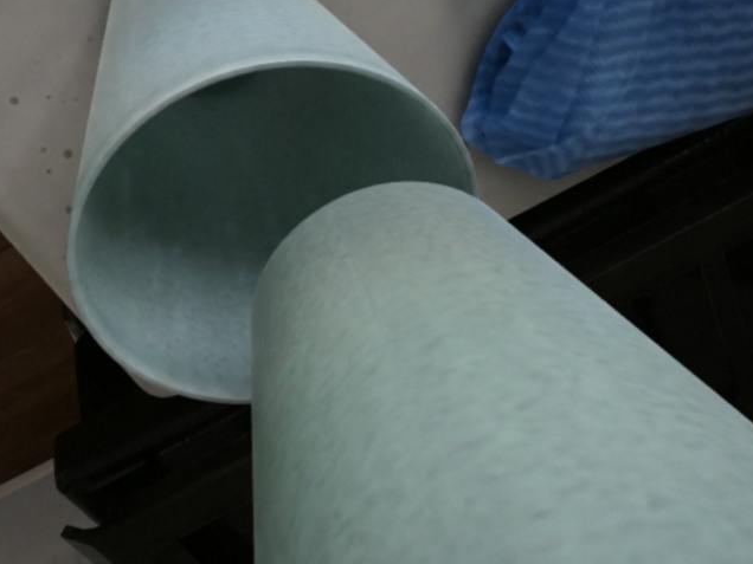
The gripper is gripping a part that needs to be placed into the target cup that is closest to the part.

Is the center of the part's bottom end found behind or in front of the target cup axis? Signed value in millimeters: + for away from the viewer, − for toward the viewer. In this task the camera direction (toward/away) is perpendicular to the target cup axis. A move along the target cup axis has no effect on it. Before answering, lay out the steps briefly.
Leading end at (388, 303), target cup at (282, 251)
Gap along the axis ≈ 21.1 mm
Pushed straight in, it lands at (360, 242)
Its miss has a component of 20.8 px away from the viewer
Scale that way ≈ 3.65 px/mm
Offset = 20.8 / 3.65 = 5.7 mm
So: 5.7

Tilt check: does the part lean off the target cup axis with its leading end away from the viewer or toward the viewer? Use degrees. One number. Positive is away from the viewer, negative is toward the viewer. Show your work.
Leading end at (388, 303)
50 mm back along its center line: (472, 478)
If it were straight, that would be at (479, 500)
The difference has a component of 21.5 px toward the viewer
At about 3.86 px/mm, that's 21.5 / 3.86 = 5.6 mm
Its rear end leans asin(5.6 / 50) = 6° that way, so its leading end points away from the viewer
So: 6

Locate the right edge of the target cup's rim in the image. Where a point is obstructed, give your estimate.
(469, 176)

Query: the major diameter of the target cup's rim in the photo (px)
407 px

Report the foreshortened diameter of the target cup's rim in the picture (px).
318 px

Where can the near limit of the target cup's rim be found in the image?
(209, 85)

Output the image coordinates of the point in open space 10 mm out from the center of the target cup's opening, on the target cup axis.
(292, 280)

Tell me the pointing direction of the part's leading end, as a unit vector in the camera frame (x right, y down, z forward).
[-0.21, -0.47, 0.86]
